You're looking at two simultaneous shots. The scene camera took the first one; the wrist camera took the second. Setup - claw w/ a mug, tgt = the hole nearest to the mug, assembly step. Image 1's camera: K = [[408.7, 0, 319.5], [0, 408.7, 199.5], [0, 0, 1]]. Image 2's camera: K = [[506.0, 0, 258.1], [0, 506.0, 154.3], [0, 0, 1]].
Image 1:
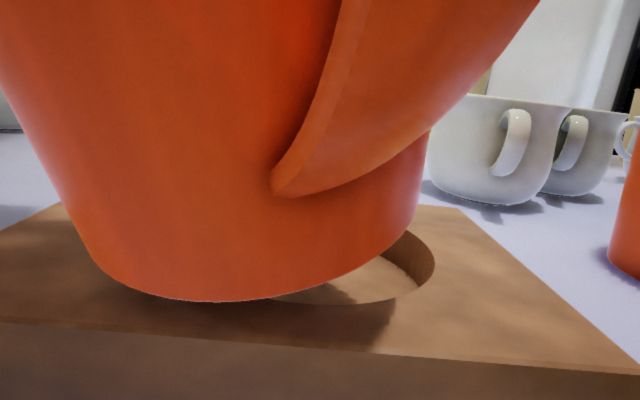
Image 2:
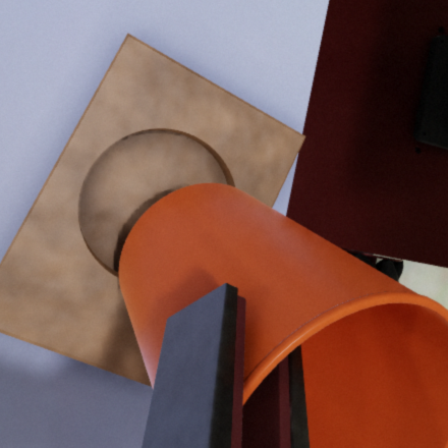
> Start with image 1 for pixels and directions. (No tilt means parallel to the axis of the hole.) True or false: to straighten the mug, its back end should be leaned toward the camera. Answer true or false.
false
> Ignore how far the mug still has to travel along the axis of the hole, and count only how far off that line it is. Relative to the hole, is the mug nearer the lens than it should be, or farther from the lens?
Nearer
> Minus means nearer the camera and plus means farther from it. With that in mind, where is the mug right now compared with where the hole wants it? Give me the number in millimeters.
-20.6 mm
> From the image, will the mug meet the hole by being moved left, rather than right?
No
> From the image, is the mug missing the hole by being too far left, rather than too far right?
Yes
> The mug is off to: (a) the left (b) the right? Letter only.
a
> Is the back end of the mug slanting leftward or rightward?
It slants leftward.
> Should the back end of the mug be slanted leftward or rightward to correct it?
It should be slanted rightward.
